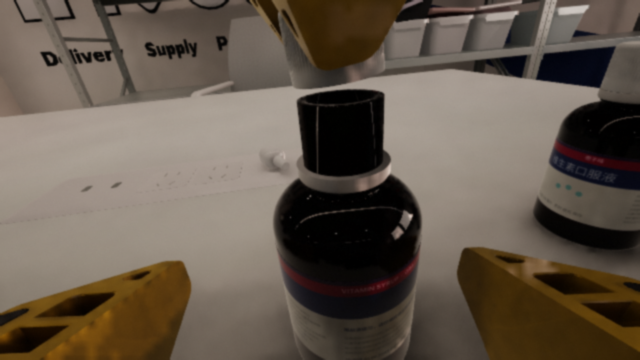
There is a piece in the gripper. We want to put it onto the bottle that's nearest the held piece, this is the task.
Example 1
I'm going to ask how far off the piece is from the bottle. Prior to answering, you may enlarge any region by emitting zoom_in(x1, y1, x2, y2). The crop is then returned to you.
zoom_in(230, 10, 410, 190)
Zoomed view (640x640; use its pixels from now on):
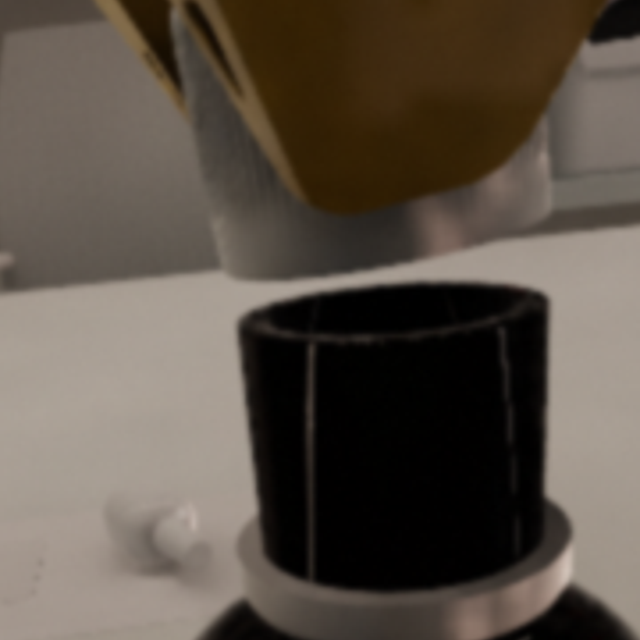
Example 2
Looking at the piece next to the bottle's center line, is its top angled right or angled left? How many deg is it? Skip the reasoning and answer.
6 degrees left
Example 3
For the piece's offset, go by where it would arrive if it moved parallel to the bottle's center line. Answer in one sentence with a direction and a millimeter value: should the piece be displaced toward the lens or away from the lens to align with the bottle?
It should be displaced 11.3 mm toward the lens.
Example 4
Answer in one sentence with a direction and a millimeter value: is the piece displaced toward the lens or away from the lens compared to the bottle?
It is displaced 11.3 mm away from the lens.
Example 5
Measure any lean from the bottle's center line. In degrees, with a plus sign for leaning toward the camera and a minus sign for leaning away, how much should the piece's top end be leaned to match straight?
-2°
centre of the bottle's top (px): [390, 308]
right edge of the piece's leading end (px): [549, 207]
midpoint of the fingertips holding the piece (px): [356, 188]
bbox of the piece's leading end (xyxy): [223, 202, 551, 281]
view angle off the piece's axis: 82 degrees
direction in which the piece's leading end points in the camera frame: [0.18, 0.86, 0.47]
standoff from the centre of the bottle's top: 3.6 mm
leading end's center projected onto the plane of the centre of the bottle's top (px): [385, 284]
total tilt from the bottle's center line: 6 degrees
